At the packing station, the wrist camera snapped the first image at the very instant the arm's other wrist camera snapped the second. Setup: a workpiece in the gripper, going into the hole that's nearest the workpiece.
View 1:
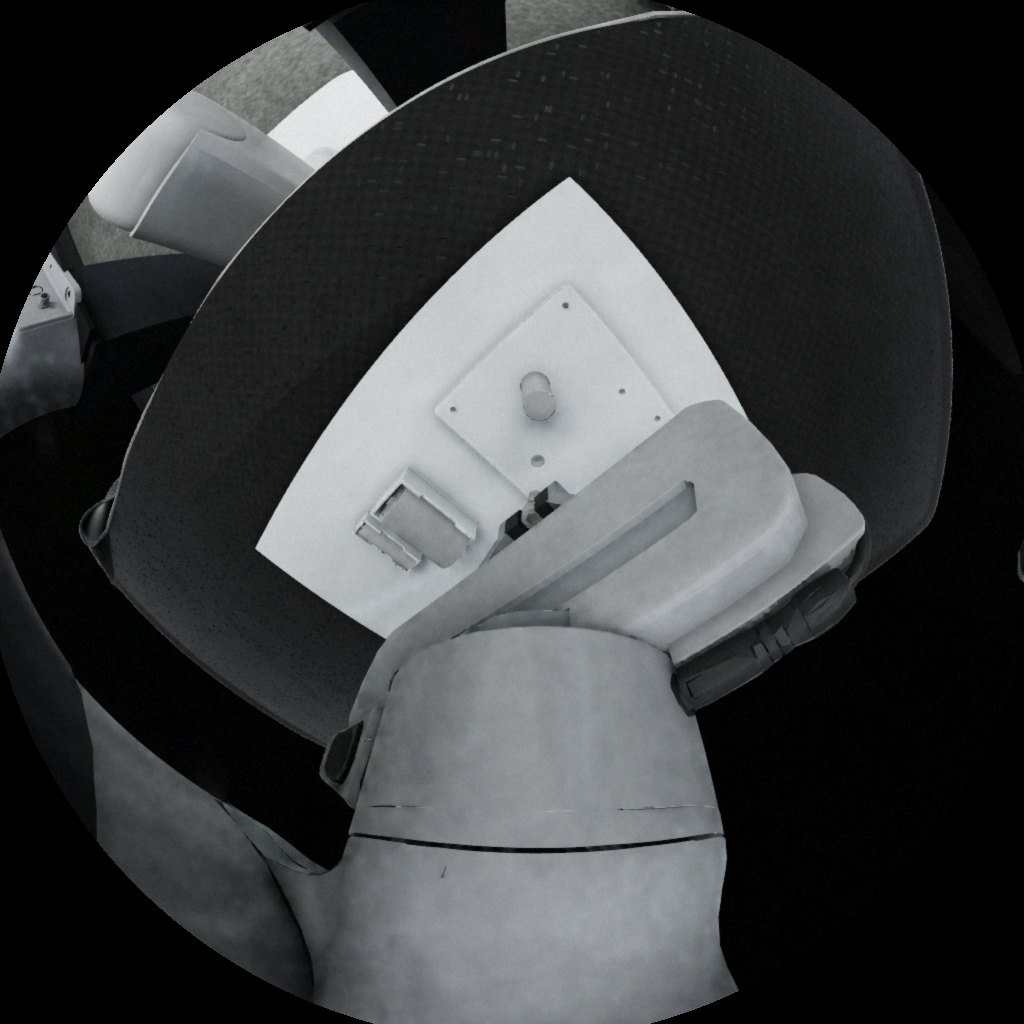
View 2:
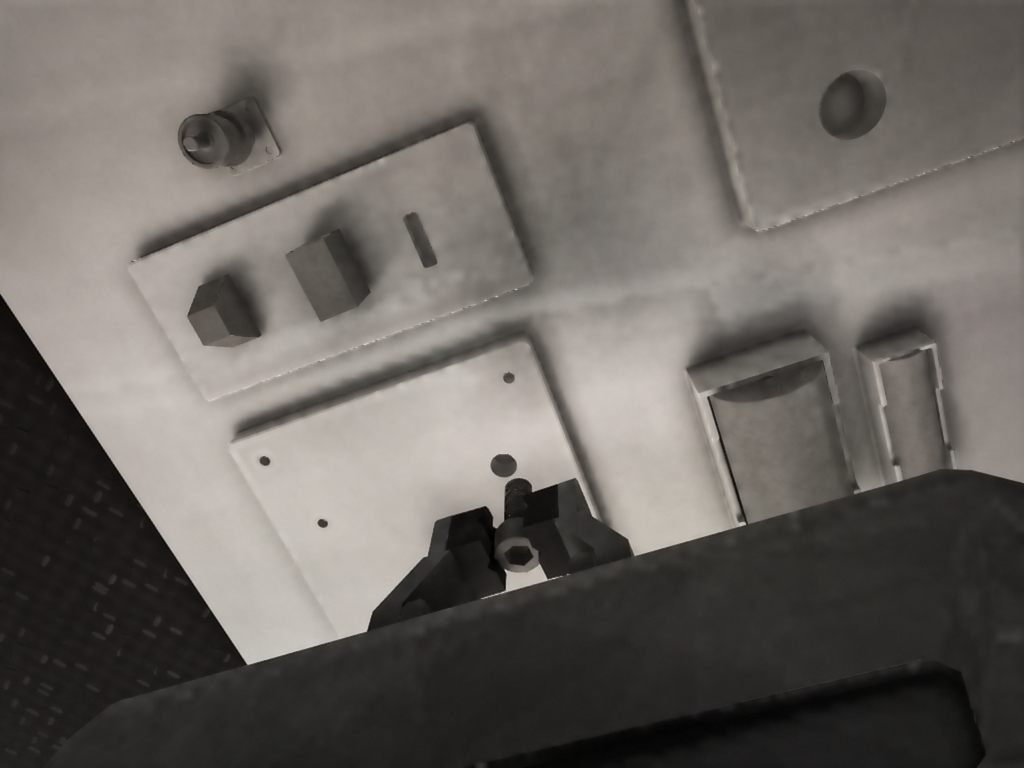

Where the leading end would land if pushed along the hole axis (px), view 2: (521, 445)
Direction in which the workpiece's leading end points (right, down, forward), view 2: [0.00, -0.49, 0.87]
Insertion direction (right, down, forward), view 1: [0.00, -0.55, 0.84]
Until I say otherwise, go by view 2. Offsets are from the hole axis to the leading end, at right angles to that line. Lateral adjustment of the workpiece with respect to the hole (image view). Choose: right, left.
Left
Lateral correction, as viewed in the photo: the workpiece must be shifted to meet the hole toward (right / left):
Left
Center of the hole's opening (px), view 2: (503, 465)
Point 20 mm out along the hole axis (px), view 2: (499, 497)
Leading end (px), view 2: (518, 488)
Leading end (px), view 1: (535, 496)
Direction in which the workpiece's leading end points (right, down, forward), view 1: [0.10, -0.46, 0.88]
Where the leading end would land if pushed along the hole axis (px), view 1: (533, 474)
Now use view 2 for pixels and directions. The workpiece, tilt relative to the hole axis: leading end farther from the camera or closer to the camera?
Closer
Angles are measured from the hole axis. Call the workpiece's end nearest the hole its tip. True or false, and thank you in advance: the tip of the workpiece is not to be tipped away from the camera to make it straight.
False
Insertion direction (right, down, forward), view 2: [0.05, -0.38, 0.92]
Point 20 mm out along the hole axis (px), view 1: (539, 475)
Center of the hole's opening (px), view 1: (537, 461)
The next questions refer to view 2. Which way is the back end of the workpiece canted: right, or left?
It's canted right.
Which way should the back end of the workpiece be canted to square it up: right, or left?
It should be canted left.
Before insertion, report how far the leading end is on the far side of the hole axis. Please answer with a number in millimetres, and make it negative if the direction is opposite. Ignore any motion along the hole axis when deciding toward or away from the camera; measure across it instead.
-8.4
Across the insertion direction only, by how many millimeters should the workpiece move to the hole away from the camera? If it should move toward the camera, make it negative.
+8.4 mm
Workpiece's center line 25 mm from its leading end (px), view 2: (518, 546)
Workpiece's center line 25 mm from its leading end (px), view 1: (533, 516)
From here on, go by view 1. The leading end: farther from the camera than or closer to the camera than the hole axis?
Farther
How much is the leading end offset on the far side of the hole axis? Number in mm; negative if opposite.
9.2
